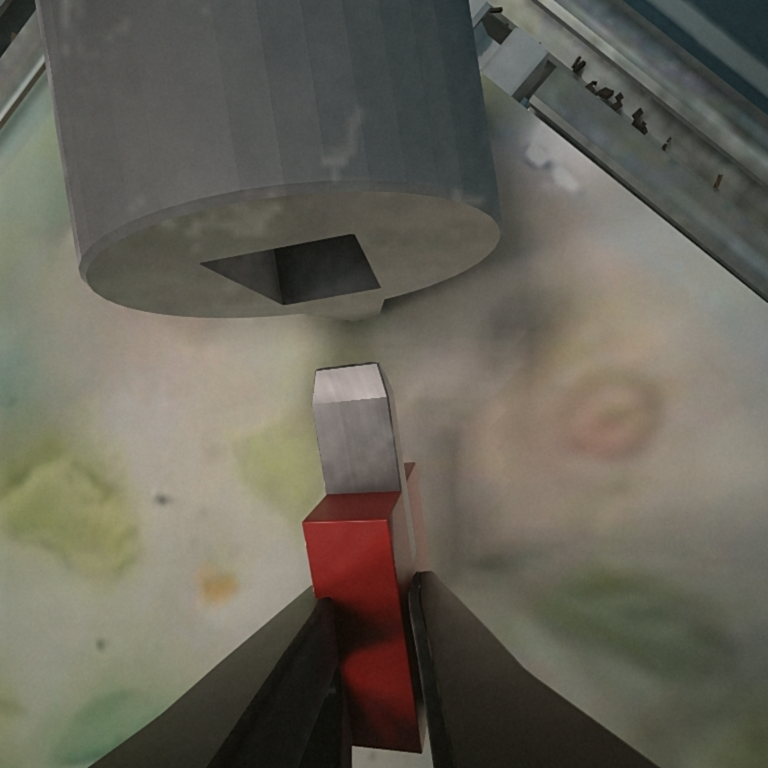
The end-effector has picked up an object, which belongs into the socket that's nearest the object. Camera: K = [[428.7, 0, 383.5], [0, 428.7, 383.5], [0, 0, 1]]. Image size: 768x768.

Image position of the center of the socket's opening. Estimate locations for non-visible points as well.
(309, 278)
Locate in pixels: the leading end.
(347, 365)
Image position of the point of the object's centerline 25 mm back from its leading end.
(371, 524)
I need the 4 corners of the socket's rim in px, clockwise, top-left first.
(197, 263), (354, 233), (381, 288), (283, 305)
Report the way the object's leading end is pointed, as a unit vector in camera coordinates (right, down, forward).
[-0.14, -0.98, -0.13]
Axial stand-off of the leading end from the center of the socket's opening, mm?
11 mm
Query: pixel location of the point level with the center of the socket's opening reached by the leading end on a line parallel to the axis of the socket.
(335, 291)
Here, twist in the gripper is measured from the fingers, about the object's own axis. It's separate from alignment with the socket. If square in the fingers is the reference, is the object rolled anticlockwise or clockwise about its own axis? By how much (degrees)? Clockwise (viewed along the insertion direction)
anticlockwise, 13°
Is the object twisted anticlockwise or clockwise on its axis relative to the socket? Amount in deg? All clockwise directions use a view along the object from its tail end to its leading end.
anticlockwise, 9°
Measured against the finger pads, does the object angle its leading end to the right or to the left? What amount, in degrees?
0°
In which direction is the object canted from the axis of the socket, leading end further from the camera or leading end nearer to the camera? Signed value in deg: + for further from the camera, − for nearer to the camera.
-7
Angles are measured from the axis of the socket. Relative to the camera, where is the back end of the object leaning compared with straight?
Away from the camera
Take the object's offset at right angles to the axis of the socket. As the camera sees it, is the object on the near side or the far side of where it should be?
the far side
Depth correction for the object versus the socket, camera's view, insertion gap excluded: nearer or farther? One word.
nearer
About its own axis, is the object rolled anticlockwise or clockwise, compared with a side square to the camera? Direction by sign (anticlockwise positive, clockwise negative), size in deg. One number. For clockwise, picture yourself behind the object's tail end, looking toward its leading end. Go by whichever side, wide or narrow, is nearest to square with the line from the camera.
19
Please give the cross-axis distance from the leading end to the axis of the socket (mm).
10 mm
